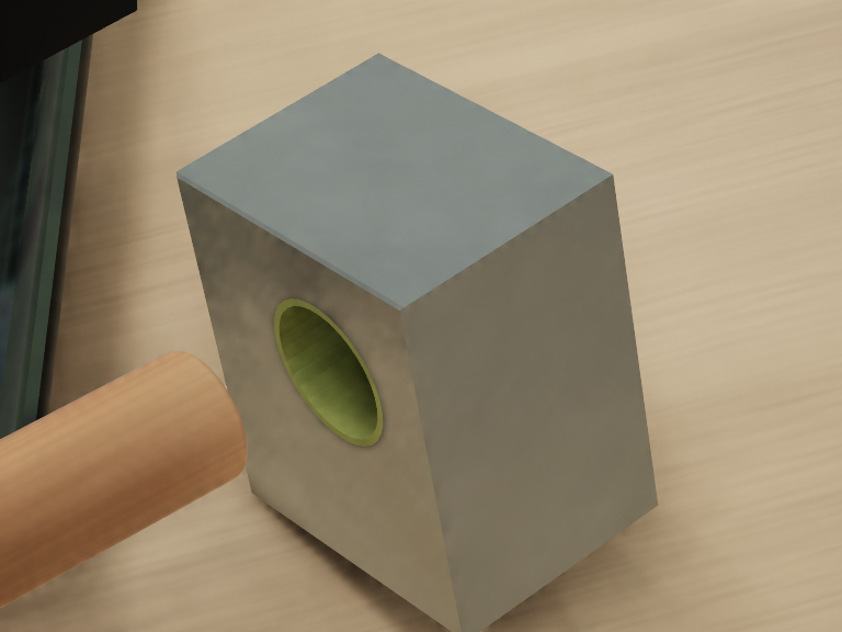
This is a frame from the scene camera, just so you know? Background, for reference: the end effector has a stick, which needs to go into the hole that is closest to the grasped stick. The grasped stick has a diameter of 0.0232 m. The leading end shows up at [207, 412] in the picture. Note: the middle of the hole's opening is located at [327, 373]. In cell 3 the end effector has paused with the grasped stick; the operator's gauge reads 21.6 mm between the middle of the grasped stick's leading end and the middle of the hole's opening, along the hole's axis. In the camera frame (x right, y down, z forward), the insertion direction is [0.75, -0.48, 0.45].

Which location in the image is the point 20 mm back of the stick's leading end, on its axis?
[107, 465]
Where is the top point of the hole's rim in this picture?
[286, 308]
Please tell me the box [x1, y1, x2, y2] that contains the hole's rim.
[279, 306, 377, 438]
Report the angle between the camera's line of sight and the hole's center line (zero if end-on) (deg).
65.3
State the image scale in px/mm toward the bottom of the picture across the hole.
6.0
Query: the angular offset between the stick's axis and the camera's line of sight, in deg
64.1
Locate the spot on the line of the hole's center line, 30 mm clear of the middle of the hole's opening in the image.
[185, 464]
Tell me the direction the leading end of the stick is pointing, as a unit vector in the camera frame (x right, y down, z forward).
[0.76, -0.41, 0.50]
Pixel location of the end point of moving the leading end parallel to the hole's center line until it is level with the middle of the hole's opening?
[308, 348]
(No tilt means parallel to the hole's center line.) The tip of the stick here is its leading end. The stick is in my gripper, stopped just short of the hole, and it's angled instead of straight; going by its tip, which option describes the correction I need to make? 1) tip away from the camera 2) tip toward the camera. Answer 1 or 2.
2
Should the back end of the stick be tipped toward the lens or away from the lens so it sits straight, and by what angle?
Away from the lens, 3.5°
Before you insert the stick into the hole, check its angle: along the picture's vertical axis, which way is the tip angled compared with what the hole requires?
Down
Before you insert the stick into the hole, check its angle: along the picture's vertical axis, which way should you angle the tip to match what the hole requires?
Up
